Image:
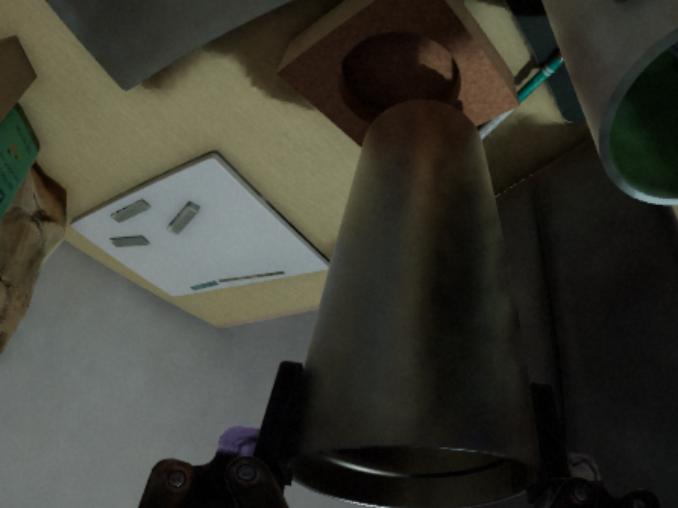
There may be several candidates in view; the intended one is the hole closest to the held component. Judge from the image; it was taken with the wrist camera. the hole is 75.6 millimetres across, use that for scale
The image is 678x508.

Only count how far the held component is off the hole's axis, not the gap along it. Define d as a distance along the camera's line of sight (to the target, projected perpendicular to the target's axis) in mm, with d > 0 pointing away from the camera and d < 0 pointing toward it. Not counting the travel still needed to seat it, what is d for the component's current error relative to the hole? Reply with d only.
27.6

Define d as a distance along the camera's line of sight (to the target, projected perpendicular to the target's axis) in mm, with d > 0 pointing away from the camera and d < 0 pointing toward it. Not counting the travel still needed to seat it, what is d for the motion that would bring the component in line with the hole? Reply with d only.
-27.6

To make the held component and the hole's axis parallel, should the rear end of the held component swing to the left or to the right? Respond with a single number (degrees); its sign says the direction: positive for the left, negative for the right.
-1

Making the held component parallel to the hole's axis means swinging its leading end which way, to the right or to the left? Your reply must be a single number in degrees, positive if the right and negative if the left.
-1

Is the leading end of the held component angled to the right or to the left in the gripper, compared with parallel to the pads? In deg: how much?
Left, 1°

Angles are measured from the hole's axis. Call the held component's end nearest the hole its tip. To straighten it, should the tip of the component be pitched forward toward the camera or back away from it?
The tip should be pitched forward toward the camera.

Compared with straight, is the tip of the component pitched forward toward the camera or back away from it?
The tip is pitched back away from the camera.
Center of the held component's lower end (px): (423, 152)
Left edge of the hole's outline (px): (337, 84)
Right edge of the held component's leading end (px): (481, 155)
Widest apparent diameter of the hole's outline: 124 px
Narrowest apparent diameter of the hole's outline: 98 px
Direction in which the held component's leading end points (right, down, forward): [0.05, -0.65, 0.76]
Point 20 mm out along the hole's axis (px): (397, 105)
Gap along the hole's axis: 30.8 mm
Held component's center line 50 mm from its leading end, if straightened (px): (422, 219)
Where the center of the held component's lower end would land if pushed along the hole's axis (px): (423, 119)
